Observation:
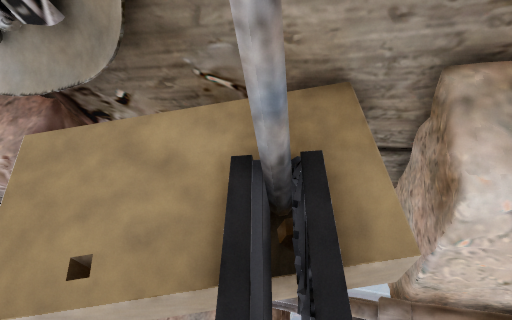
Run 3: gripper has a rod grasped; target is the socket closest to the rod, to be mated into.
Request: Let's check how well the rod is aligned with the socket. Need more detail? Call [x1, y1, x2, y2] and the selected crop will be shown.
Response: [220, 160, 340, 280]
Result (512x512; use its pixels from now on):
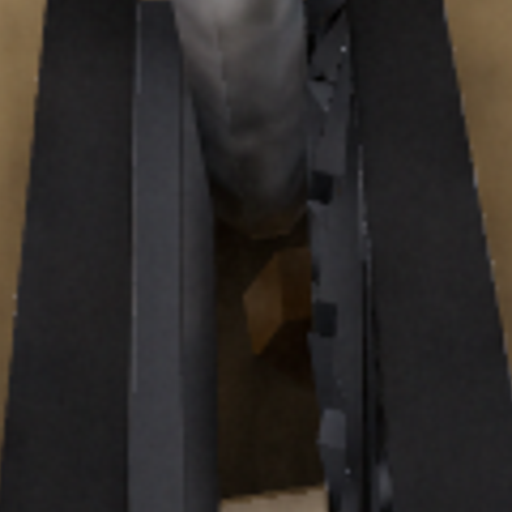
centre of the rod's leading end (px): [262, 196]
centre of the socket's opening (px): [319, 312]
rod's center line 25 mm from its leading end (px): [241, 35]
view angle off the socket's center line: 21°
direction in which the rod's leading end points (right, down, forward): [0.12, 0.56, 0.82]
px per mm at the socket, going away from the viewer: 11.5
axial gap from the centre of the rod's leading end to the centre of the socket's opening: 4.5 mm
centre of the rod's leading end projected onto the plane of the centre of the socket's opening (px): [264, 219]
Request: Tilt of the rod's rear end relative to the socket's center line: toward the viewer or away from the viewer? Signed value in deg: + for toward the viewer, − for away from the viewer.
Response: -1
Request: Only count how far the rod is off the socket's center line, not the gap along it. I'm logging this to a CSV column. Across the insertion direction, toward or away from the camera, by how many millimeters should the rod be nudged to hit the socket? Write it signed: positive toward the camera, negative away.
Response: 8.7
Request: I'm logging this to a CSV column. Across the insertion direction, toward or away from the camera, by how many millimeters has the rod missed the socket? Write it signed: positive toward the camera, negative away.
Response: -8.7
